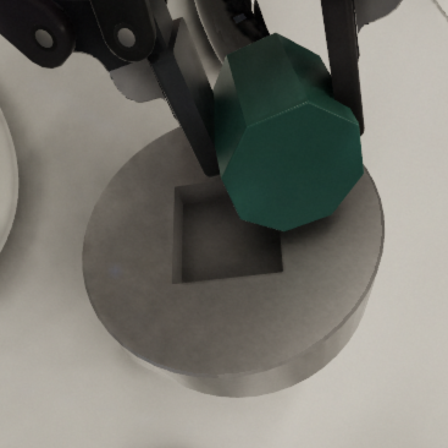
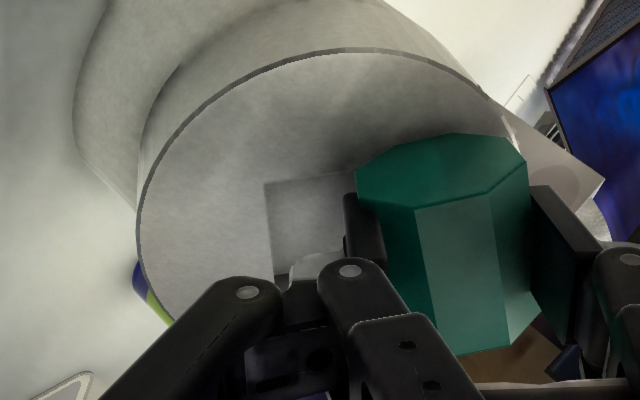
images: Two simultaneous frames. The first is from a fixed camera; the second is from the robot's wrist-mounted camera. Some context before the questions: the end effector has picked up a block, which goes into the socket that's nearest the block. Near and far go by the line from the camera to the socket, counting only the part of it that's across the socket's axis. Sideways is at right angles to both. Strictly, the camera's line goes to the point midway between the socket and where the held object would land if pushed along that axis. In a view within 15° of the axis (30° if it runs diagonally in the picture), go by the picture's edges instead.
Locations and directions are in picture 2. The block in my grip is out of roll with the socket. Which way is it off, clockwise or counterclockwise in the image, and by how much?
Counterclockwise, by 9.4°.

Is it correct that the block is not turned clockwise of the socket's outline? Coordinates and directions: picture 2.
Yes

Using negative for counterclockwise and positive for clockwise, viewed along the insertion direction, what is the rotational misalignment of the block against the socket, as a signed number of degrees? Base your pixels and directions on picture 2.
-9.4°

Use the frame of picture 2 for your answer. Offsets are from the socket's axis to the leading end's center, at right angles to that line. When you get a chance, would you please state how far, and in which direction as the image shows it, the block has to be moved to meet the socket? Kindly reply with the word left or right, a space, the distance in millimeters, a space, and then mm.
left 27.3 mm

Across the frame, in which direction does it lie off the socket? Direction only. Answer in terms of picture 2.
right

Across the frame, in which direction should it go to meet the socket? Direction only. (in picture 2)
left

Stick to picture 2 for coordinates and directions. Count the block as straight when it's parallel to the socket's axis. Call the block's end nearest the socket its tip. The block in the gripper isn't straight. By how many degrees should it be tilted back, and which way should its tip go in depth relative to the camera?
13.3°, tip toward the camera

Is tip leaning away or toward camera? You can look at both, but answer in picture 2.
away

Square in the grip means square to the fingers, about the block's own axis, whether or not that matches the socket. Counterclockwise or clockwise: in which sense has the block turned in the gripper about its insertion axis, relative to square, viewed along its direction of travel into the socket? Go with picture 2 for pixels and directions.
Counterclockwise

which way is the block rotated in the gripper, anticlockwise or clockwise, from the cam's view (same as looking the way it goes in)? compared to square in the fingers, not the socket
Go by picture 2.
anticlockwise

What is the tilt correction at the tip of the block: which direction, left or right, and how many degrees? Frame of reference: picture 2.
Left, 5.2°

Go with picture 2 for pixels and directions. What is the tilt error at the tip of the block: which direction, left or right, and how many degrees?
Right, 5.2°

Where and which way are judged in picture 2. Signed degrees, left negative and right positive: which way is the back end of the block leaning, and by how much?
-5.2°
